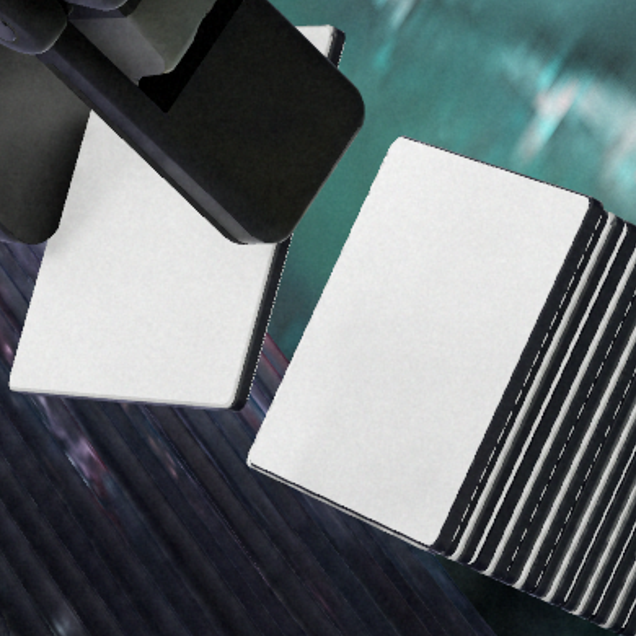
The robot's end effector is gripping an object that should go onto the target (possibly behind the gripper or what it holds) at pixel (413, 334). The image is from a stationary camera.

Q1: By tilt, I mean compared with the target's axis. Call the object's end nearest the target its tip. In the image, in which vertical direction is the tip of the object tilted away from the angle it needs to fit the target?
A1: Up
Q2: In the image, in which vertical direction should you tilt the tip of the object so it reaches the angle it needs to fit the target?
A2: Down
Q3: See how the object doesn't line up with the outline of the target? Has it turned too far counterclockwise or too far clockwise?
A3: counterclockwise
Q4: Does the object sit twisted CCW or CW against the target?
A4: It sits twisted 11° CCW.
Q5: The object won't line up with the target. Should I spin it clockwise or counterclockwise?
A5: Spin it 11° clockwise.
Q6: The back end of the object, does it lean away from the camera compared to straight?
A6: No
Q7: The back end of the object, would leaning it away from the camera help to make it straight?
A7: Yes
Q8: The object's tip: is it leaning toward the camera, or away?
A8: away
